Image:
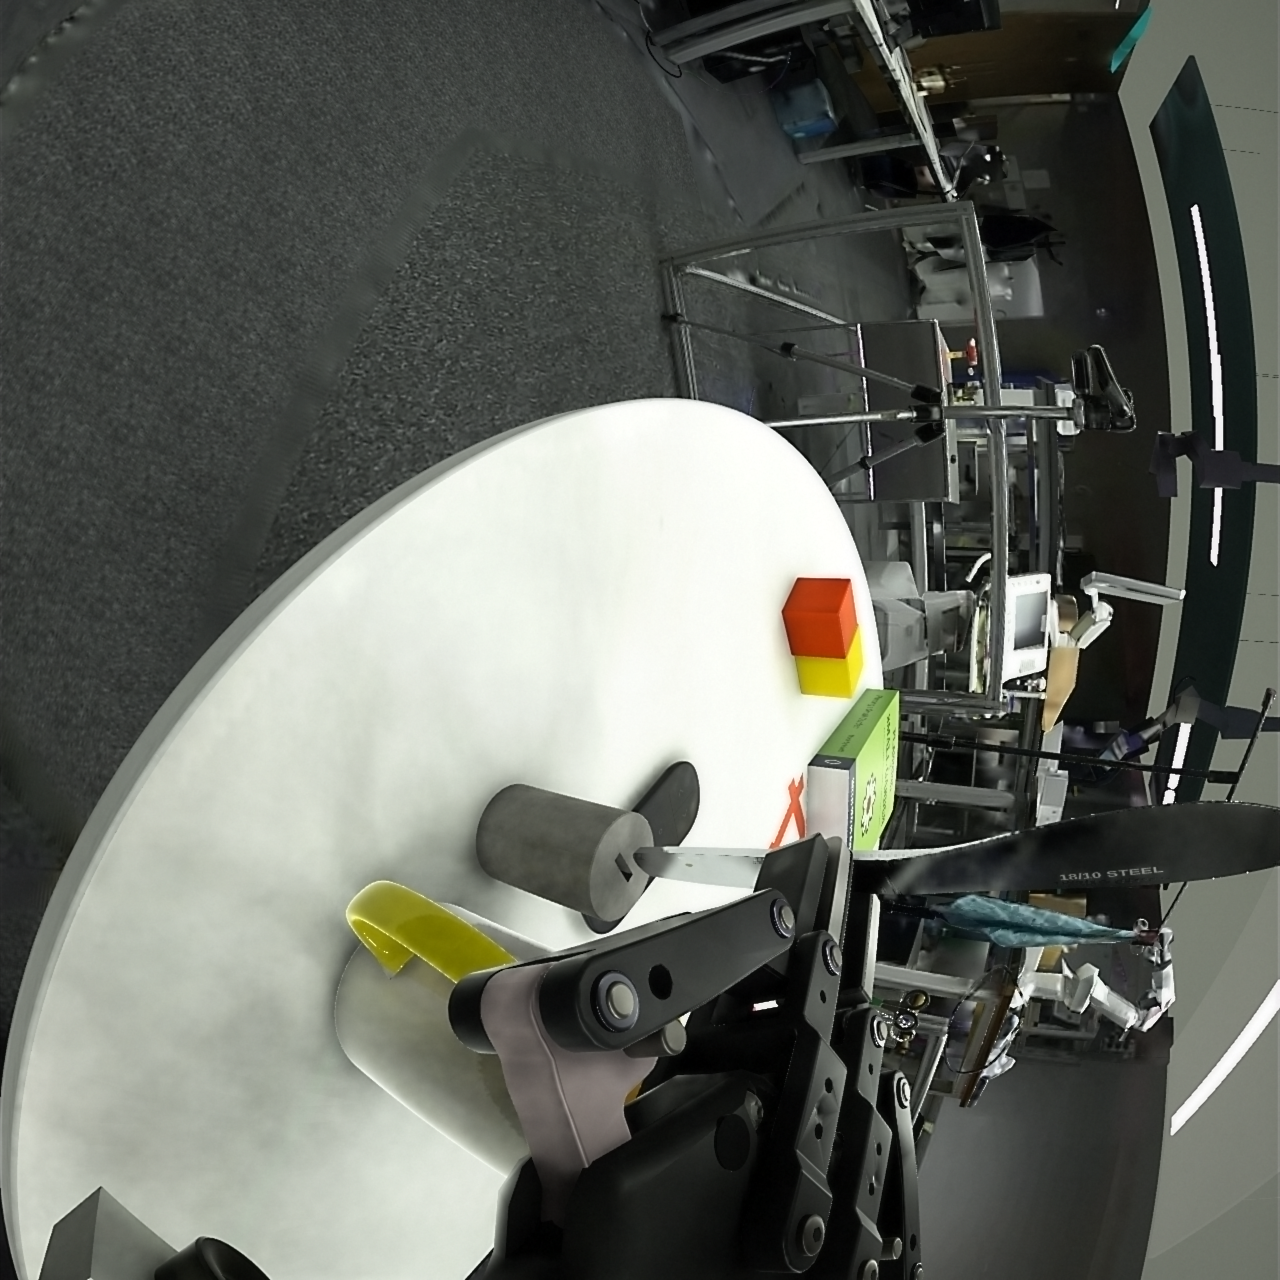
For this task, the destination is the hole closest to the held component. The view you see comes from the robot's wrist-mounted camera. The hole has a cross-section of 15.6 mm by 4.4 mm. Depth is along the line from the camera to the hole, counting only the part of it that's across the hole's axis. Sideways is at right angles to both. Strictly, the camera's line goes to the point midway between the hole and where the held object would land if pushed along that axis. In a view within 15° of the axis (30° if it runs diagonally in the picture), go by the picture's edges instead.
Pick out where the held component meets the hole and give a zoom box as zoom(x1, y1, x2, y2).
zoom(610, 740, 800, 930)
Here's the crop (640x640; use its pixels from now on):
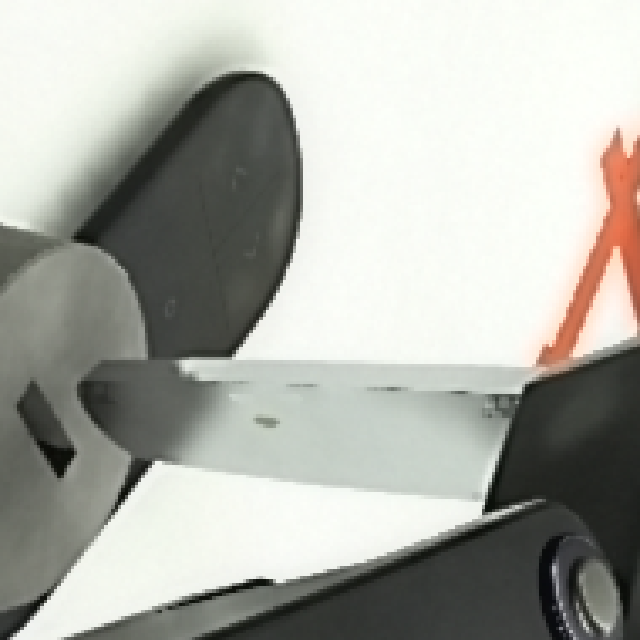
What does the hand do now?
Swing the held component's tail end 5.7 deg down in the image and 28.5 deg away from the camera, pivoting on its leading end. Roll it 9.3 deg counterclockwise, as seen from its tail end. Move the held component 4 mm down in the image and 4 mm toward the camera. Then guide it straight in.
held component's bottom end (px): (100, 408)
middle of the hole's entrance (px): (46, 430)
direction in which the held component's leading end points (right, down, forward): [-0.54, 0.24, 0.81]
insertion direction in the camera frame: [-0.84, -0.06, 0.54]
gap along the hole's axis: 4 mm
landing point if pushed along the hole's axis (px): (73, 400)
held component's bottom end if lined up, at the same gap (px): (74, 438)
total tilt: 29.0 deg
